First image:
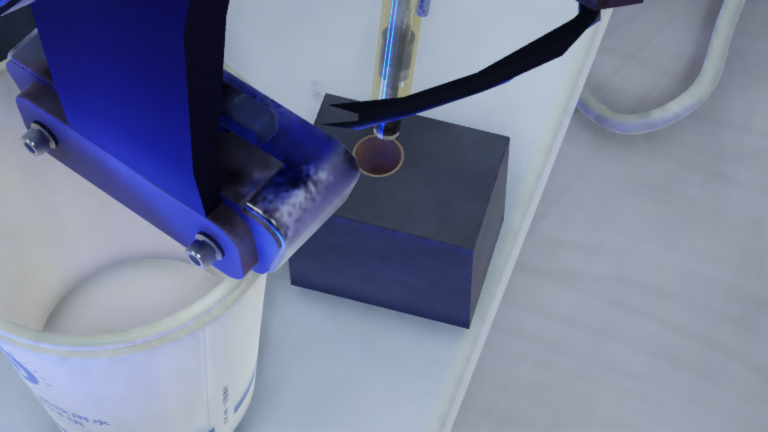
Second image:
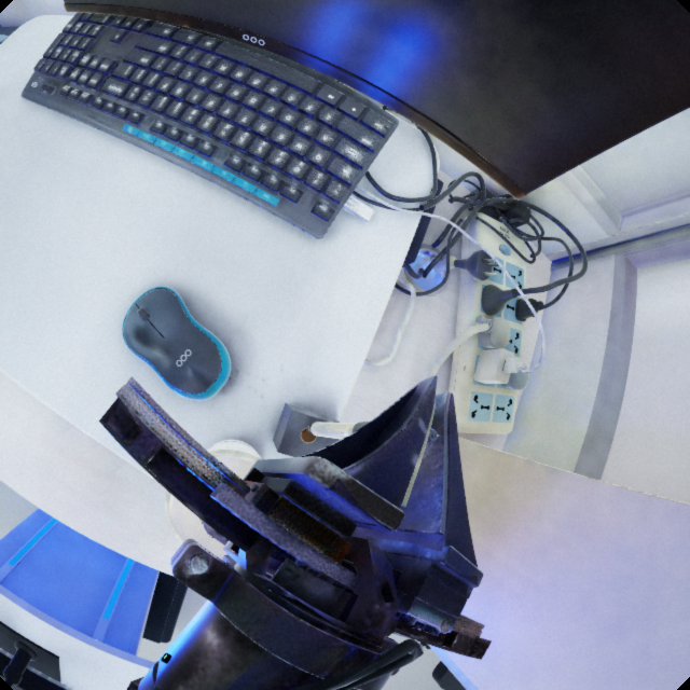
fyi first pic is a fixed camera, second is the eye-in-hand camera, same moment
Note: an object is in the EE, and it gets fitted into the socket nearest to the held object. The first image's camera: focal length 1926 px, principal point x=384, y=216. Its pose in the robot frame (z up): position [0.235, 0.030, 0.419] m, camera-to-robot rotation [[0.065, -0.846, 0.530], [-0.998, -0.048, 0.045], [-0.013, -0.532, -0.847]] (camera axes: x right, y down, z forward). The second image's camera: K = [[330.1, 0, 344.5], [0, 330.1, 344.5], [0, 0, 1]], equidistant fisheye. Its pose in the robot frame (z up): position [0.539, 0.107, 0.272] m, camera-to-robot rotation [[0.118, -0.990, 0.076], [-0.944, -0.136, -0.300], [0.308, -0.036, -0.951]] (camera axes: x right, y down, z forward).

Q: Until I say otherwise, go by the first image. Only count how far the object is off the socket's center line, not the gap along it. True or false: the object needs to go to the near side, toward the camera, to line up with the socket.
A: True
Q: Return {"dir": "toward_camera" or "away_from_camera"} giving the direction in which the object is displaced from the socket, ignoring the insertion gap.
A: {"dir": "away_from_camera"}
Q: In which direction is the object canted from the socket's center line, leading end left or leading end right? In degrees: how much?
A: Left, 6 degrees
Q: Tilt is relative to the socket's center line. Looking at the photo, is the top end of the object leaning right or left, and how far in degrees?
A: Right, 6°
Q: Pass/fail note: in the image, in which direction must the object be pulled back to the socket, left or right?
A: Left
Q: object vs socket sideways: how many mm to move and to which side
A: 2 mm, left
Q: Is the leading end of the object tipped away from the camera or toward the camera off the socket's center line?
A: Toward
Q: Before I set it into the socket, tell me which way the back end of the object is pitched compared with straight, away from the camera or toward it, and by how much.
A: Away from the camera by 10°
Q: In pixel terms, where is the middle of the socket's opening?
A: x=378, y=155
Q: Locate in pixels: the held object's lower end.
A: x=386, y=130
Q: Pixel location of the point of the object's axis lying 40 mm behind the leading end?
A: x=402, y=3
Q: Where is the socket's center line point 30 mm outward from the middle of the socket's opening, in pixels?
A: x=376, y=80
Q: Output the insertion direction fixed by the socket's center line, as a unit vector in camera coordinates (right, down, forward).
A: [0.01, 0.53, 0.85]
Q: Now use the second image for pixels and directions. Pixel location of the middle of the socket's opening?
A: x=308, y=435
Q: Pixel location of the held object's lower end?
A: x=312, y=428
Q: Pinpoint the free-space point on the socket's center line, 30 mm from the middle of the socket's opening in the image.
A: x=318, y=445
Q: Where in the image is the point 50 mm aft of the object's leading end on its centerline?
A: x=339, y=430
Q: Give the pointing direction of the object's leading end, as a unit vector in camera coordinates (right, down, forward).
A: [-0.41, 0.21, 0.89]
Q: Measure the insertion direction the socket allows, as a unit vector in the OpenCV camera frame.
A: [-0.31, 0.04, 0.95]
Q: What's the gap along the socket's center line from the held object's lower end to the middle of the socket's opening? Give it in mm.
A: 2 mm
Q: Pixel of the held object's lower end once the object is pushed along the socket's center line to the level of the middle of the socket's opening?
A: x=311, y=427
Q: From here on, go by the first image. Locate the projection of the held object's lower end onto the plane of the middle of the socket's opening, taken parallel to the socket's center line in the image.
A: x=386, y=135
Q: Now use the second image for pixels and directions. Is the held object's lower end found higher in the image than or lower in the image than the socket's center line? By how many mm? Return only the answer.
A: Higher, 6 mm
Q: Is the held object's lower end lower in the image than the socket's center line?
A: No
